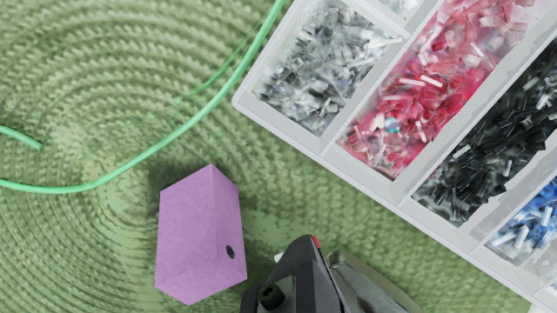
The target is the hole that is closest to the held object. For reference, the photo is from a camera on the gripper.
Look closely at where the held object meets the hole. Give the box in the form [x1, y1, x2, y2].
[200, 163, 350, 313]
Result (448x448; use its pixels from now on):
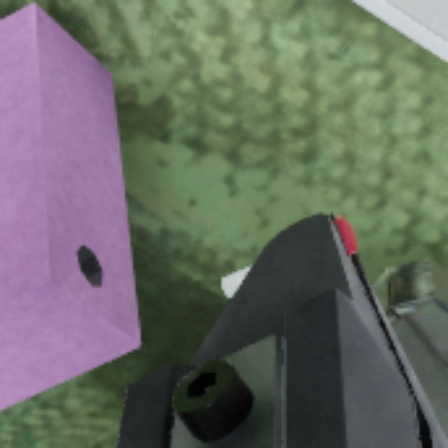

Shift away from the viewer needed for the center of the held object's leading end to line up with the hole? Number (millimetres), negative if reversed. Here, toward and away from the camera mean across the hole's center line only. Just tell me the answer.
10.3

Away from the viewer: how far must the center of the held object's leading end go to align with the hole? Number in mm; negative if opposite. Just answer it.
10.3
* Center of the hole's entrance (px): x=90, y=266
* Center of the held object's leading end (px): x=225, y=289
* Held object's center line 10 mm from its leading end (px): x=304, y=253
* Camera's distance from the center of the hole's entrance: 16.3 cm
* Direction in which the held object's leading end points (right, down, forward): [-0.85, 0.45, 0.27]
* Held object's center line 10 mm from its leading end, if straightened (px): x=304, y=252
